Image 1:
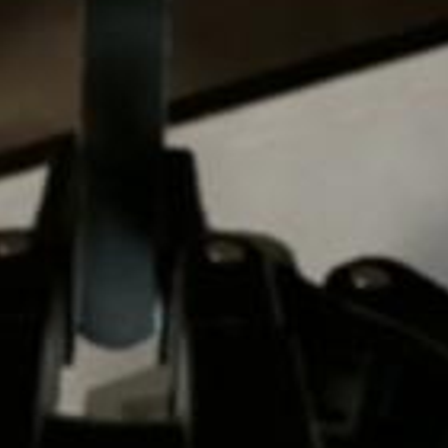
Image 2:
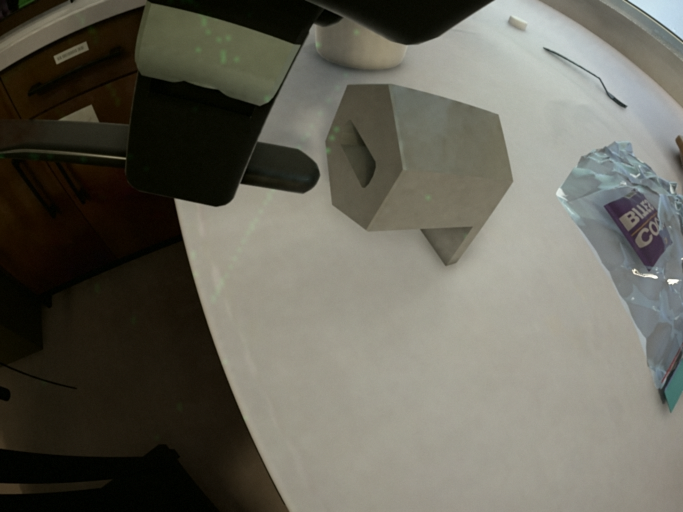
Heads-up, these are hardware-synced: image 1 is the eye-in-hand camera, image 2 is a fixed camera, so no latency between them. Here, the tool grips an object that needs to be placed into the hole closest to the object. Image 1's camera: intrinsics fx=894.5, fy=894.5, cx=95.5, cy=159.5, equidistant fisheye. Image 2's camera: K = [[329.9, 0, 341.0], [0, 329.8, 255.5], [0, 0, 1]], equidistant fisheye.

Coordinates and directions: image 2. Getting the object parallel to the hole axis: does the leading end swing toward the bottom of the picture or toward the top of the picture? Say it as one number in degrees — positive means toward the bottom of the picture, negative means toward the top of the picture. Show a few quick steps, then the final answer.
Leading end at (318, 173)
50 mm back along its center line: (99, 141)
If it were straight, that would be at (89, 183)
The difference has a component of 40.7 px toward the top of the picture
At about 4.83 px/mm, that's 40.7 / 4.83 = 8.4 mm
Its rear end leans asin(8.4 / 50) = 10° that way, so its leading end points toward the bottom of the picture
Answer: -10
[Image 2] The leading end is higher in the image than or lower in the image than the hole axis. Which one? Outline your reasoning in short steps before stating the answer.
Leading end at (318, 173), hole at (356, 152)
Gap along the axis ≈ 13.4 mm
Pushed straight in, it lands at (369, 175)
Its miss has a component of 22.1 px toward the bottom of the picture
Scale that way ≈ 3.89 px/mm
Offset = 22.1 / 3.89 = 5.7 mm
Answer: Lower
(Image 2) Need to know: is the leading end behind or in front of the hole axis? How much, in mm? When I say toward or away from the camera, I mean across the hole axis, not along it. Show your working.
Image 2: leading end at (318, 173), hole at (356, 152)
Image 1: leading end at (116, 348), hole at (173, 404)
Let g be the gap along the axis, d the offset away from image 2's camera, and s the offset downward in image 2
s ≈ 5.7 mm
In image 2 it looks 8.2 mm out along the axis: 0.87 g + 0.49 d - 0.02 s = 8.2
In image 1 it looks -9.1 mm across the axis (right is positive): 0.81 d - 0.59 s = -9.1
Solving: g = 13.5 mm, d = -7.1 mm
Answer: In front, 7.1 mm
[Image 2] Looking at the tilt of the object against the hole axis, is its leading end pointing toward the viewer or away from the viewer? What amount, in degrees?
Toward, 6°
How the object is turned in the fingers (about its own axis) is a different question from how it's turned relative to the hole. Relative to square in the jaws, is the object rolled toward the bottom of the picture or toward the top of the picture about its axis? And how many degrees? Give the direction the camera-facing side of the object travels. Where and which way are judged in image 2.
Up, 9°
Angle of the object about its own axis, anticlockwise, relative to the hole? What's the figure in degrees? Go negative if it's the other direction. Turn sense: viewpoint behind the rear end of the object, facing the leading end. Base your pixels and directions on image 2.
11
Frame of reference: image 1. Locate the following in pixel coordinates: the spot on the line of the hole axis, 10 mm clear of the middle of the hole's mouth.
(166, 359)
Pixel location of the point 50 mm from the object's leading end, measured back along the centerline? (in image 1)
(124, 91)
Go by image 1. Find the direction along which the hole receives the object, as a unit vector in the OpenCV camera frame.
[0.16, 0.96, 0.21]
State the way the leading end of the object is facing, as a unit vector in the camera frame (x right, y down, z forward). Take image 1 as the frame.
[-0.02, 0.96, 0.29]
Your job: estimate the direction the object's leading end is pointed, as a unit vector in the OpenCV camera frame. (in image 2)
[0.91, 0.10, 0.40]
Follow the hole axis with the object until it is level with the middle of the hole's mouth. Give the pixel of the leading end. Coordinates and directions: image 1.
(127, 409)
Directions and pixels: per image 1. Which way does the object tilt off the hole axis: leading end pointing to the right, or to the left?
Left
